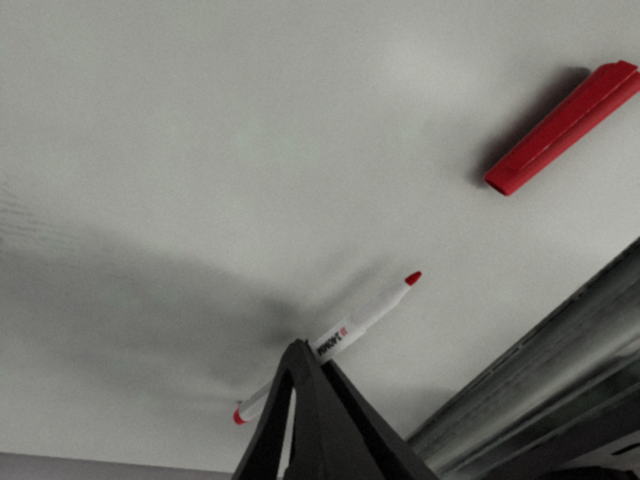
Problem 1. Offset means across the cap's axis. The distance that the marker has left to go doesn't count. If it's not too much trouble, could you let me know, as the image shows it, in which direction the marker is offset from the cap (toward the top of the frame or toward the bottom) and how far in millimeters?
Toward the bottom of the frame, 5.9 mm
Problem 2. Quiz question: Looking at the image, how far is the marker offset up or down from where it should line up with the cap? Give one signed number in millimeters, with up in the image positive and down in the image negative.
-5.9 mm
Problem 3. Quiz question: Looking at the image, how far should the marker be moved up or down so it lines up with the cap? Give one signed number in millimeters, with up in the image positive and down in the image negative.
+5.9 mm
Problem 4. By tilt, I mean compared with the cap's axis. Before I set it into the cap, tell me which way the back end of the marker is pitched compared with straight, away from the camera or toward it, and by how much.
Toward the camera by 4°
